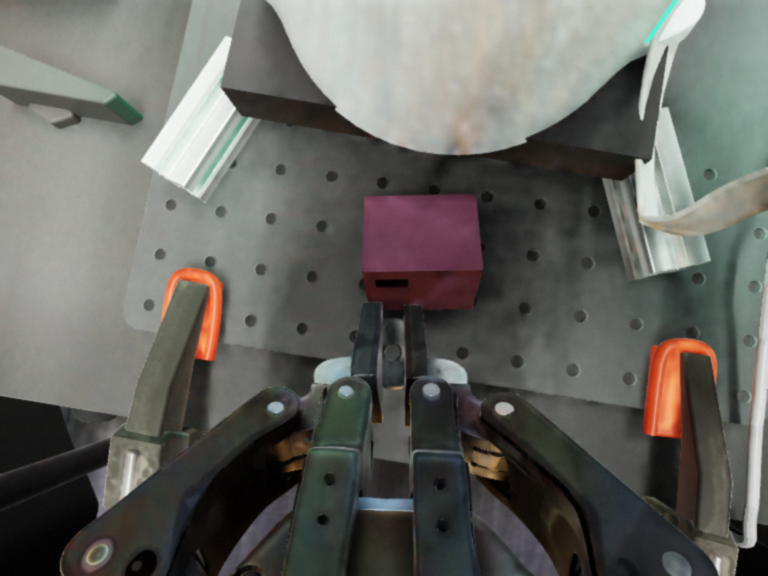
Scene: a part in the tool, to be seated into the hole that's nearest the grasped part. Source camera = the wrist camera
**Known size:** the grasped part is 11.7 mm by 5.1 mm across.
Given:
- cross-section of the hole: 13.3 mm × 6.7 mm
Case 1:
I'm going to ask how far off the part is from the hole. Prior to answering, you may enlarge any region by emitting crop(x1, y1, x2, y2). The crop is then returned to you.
crop(280, 210, 490, 420)
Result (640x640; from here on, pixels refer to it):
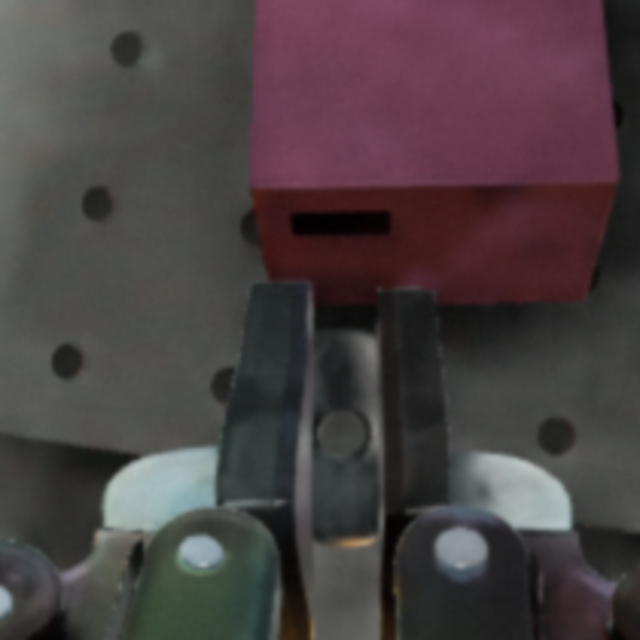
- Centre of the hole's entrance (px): [340, 223]
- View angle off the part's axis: 74.6 degrees
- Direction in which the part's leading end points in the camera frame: [0.00, -0.94, 0.33]
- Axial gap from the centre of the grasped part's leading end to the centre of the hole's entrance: 18 mm
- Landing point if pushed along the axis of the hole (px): [341, 200]
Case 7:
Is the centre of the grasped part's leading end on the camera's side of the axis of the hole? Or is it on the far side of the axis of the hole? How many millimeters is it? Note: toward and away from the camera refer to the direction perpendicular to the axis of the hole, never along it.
Camera's side, 6 mm
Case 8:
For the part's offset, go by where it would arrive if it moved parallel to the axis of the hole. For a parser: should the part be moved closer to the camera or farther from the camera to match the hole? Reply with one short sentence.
It should be moved farther from the camera.
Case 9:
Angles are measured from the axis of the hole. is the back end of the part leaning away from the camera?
yes
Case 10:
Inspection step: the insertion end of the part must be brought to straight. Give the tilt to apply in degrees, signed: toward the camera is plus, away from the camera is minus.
-8.2°
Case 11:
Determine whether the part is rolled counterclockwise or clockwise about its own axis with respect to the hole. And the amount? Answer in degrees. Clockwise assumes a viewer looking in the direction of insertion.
Clockwise, 0.2 degrees
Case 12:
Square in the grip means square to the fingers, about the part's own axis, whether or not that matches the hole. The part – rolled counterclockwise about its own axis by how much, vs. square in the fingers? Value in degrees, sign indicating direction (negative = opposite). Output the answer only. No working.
0.4
